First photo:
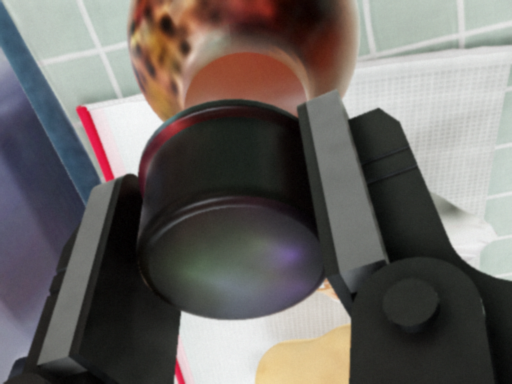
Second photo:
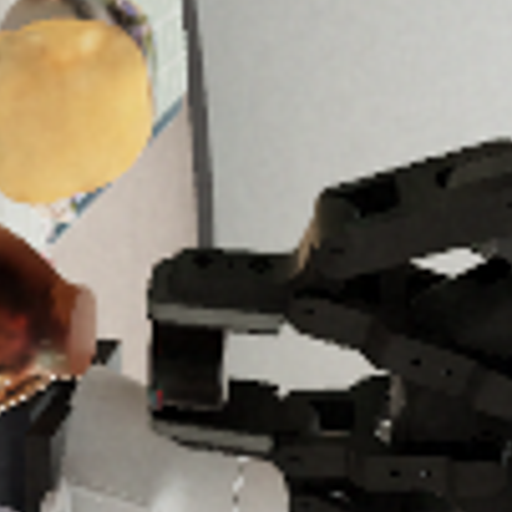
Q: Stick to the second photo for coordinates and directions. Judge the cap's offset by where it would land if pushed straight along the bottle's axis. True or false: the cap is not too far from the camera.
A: False
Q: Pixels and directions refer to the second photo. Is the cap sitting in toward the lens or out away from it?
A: out
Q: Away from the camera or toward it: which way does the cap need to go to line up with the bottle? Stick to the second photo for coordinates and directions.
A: toward
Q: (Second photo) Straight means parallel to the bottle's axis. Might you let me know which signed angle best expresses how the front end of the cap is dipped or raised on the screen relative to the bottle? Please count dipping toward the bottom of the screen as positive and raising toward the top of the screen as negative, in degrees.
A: +3°
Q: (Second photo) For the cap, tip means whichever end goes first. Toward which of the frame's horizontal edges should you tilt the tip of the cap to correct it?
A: Toward the top edge
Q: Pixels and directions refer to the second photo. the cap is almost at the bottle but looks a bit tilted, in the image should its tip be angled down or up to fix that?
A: its tip should be angled up.
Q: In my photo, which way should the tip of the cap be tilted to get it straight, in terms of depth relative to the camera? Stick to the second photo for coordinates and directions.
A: Away from the camera
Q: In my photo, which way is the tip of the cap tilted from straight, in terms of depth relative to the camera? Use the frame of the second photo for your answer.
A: Toward the camera
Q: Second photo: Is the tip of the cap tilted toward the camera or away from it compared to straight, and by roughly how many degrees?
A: Toward the camera, 7°
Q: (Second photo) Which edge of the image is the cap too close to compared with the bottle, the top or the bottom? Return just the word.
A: bottom
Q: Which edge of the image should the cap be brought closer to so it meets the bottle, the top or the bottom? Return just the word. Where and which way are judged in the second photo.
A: top
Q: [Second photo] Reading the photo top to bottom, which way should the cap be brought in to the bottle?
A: Toward the top
